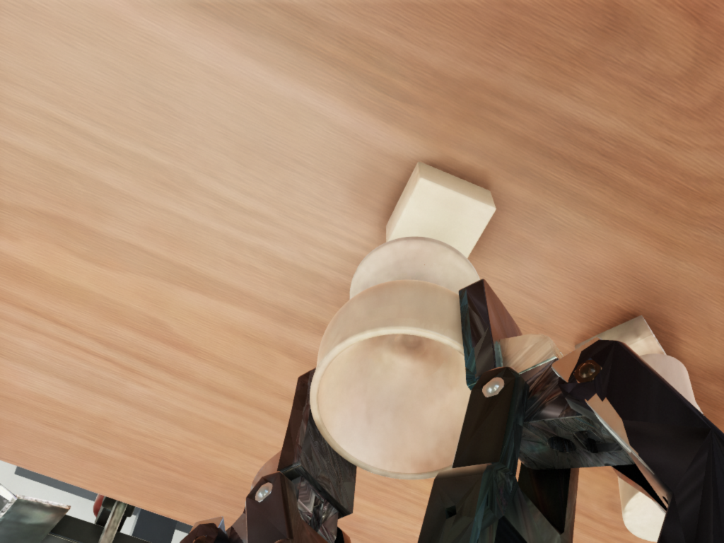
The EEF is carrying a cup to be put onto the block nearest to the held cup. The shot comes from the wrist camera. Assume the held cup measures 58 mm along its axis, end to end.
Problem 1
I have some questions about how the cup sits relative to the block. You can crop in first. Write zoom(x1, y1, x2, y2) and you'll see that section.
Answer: zoom(220, 0, 660, 440)
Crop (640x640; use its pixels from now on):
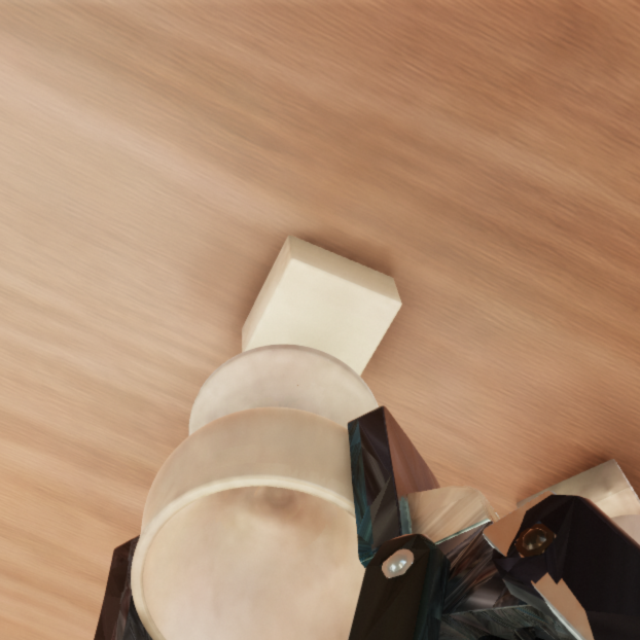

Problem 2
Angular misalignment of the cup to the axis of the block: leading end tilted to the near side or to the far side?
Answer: far side

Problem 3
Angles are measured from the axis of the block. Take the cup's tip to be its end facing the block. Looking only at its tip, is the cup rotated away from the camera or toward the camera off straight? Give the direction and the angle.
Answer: Away from the camera, 6°

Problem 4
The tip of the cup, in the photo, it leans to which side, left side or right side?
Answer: right

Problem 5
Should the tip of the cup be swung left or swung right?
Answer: It should be swung left.

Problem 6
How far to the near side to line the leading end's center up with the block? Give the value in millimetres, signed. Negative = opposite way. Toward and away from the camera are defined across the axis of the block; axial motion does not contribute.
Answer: 6.4

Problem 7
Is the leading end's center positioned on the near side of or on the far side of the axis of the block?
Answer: far side
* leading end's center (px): (285, 428)
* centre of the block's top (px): (320, 331)
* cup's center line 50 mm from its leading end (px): (269, 567)
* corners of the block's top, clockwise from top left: (291, 257), (404, 303), (348, 399), (240, 358)
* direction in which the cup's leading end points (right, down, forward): [0.13, -0.45, 0.88]
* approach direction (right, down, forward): [0.03, -0.53, 0.85]
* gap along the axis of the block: 30.7 mm
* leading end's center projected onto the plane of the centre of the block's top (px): (281, 358)
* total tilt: 7 deg
